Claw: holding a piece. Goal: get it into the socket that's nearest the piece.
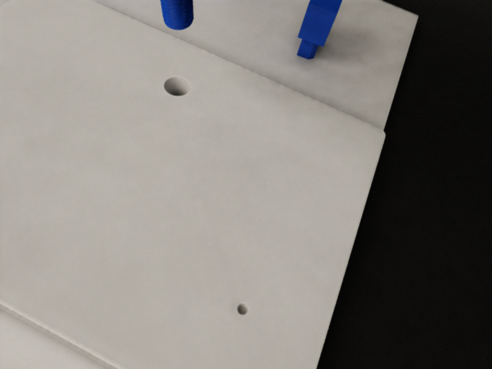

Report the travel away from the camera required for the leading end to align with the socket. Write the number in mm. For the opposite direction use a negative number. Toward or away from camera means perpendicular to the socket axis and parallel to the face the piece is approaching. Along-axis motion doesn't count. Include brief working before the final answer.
Leading end at (178, 17), socket at (177, 85)
Gap along the axis ≈ 30.7 mm
Pushed straight in, it lands at (179, 98)
Its miss has a component of 12.5 px toward the camera
Scale that way ≈ 2.11 px/mm
Offset = 12.5 / 2.11 = 5.9 mm
Answer: 5.9
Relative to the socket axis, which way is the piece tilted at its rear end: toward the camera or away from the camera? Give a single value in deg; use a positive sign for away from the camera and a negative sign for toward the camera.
-14
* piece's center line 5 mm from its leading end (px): (176, 3)
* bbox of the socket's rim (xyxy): [164, 76, 190, 95]
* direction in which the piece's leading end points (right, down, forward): [-0.12, 0.27, 0.95]
